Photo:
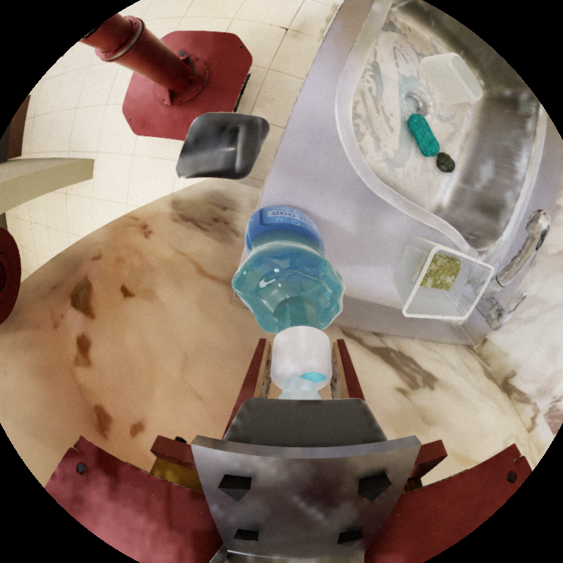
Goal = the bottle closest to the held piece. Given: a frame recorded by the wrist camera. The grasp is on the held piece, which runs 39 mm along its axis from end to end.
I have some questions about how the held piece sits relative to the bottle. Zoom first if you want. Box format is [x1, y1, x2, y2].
[230, 290, 370, 430]
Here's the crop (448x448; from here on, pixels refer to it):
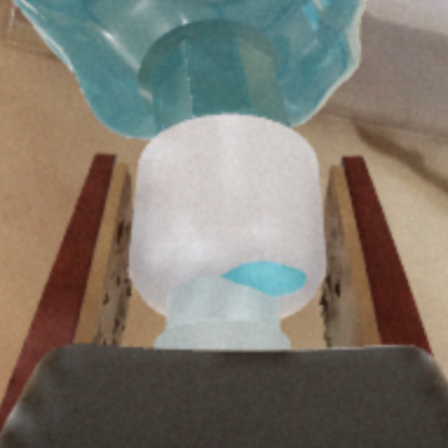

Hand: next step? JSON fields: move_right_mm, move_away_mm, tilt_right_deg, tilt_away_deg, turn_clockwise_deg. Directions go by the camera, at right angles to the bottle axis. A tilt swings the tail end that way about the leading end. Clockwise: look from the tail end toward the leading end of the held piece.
{"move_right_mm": -0.1, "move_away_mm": 0.5, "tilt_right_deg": 8, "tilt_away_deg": -3, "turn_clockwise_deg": 0}
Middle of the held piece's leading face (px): x=228, y=174
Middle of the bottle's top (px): x=224, y=159
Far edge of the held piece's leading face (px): x=236, y=222
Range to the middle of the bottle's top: 12.4 cm
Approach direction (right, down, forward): [-0.06, -0.53, 0.85]
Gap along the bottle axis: 4 mm
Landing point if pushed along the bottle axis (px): x=225, y=157
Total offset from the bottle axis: 0 mm
